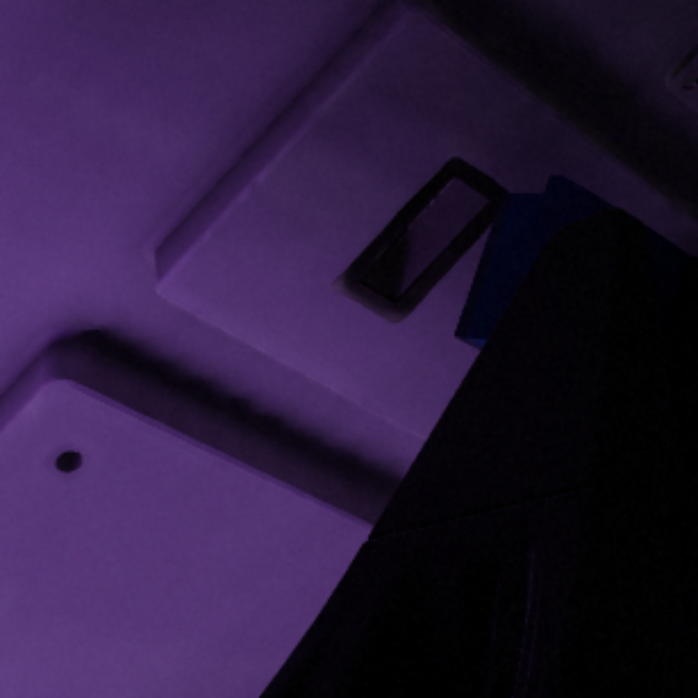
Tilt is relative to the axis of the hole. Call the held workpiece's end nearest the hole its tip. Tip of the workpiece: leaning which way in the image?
Left
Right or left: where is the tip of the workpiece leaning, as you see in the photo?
left
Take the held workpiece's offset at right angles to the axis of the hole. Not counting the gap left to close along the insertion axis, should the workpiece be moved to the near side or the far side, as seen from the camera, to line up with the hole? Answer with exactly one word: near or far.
far
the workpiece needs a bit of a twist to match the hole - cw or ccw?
cw
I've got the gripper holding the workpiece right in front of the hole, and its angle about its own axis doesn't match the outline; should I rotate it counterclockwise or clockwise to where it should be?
Rotate it 3° clockwise.
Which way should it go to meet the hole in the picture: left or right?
Left
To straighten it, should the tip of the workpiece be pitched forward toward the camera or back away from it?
The tip should be pitched forward toward the camera.
